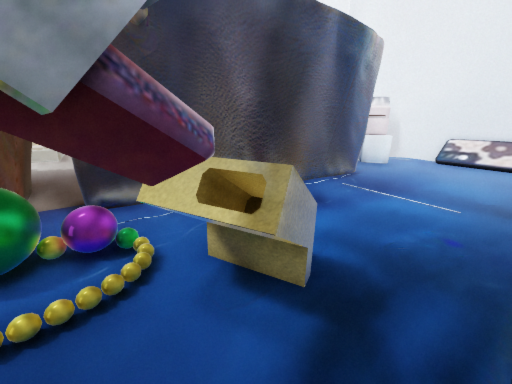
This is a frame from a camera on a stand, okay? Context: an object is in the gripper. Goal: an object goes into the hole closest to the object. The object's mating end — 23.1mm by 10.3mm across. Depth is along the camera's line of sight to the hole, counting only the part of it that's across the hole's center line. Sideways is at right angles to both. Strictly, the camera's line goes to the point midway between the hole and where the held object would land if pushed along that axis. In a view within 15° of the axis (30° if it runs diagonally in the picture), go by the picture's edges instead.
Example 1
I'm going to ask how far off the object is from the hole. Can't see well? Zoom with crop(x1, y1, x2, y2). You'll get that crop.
crop(30, 60, 330, 360)
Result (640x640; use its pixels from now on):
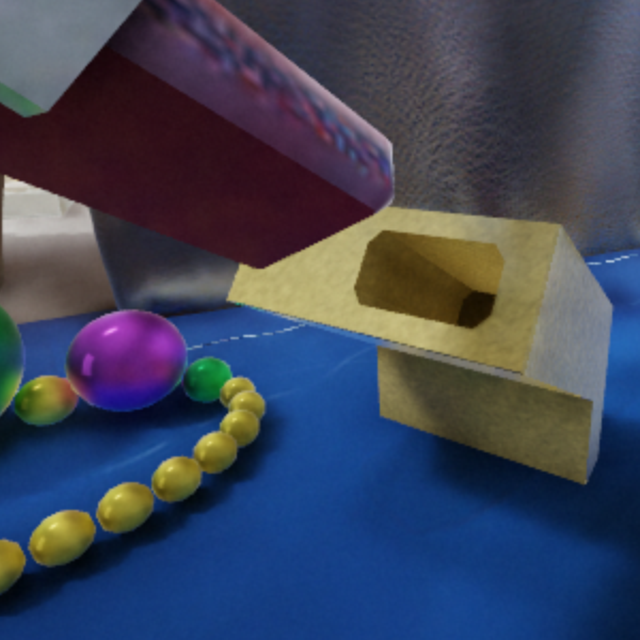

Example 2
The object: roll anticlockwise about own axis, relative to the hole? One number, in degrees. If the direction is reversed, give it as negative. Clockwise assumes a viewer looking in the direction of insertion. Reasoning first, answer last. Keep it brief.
Across its leading end, its midline runs from [329, 246] to [330, 181]
Matched to the hole, that would run from [317, 248] to [342, 177]
So it's rolled about 25° anticlockwise
Final answer: 25

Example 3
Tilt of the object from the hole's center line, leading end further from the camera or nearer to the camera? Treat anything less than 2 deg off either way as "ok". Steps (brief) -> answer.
If it were straight, the object would be seen about 47° from end-on
It's seen about 56° from end-on
Its rear end leans 56 - 47 = 9° further from the camera, so its leading end points nearer to the camera
Final answer: Nearer
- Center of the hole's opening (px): [424, 275]
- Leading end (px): [330, 212]
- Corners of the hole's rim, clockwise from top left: [372, 228], [509, 245], [486, 332], [349, 302]
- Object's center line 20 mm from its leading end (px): [153, 116]
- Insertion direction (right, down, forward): [0.39, 0.28, 0.88]
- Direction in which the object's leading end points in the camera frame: [0.52, 0.31, 0.79]
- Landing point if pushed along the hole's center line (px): [426, 272]
